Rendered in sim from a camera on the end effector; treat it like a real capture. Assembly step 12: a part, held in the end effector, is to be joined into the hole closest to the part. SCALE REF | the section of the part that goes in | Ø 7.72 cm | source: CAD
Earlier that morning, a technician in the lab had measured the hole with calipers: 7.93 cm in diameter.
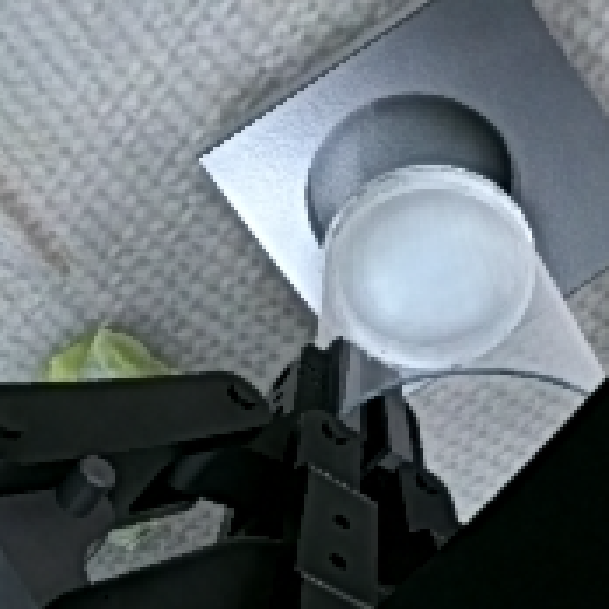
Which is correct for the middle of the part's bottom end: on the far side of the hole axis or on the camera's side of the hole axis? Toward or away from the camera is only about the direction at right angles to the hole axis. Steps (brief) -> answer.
Leading end at [428, 264], hole at [414, 199]
Gap along the axis ≈ 8.4 mm
Pushed straight in, it lands at [427, 256]
Its miss has a component of 58.5 px away from the camera
Scale that way ≈ 2.53 px/mm
Offset = 58.5 / 2.53 = 23.1 mm
Answer: Far side
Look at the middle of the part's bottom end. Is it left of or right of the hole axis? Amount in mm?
Right, 0.8 mm
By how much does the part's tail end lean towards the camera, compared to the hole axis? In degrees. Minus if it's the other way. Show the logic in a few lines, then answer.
Leading end at [428, 264]
50 mm back along its center line: [440, 326]
If it were straight, that would be at [439, 323]
The difference has a component of 2.7 px away from the camera
At about 2.85 px/mm, that's 2.7 / 2.85 = 0.9 mm
Its tail end leans asin(0.9 / 50) = 1° that way, so its leading end points towards the camera
Answer: -1
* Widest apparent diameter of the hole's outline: 217 px
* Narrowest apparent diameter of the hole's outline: 203 px
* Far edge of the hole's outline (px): [432, 295]
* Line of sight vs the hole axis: 18°
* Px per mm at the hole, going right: 2.8
